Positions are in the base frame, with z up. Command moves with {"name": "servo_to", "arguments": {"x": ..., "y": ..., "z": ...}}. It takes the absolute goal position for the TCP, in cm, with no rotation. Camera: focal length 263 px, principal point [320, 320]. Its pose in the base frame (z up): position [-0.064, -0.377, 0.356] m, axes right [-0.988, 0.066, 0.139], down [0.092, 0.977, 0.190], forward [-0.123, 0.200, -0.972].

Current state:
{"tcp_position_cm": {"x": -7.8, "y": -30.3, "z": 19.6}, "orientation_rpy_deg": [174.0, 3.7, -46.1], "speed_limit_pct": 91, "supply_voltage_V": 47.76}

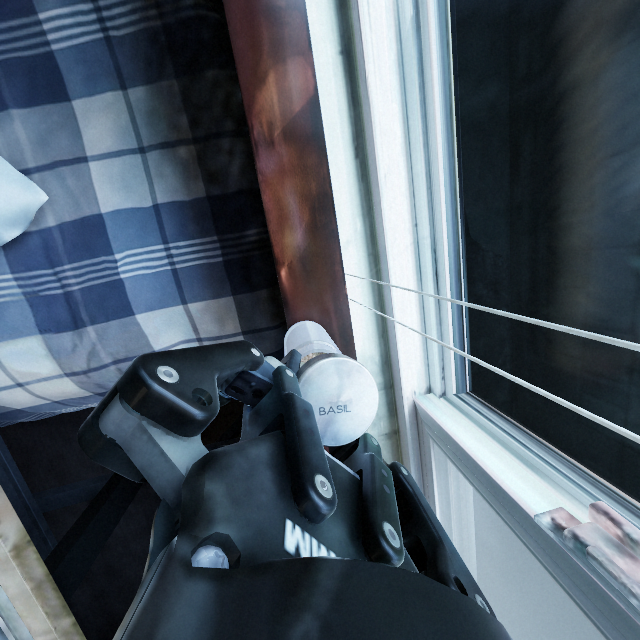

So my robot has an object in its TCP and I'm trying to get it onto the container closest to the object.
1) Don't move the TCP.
{"name": "servo_to", "arguments": {"x": -7.8, "y": -30.3, "z": 19.6}}
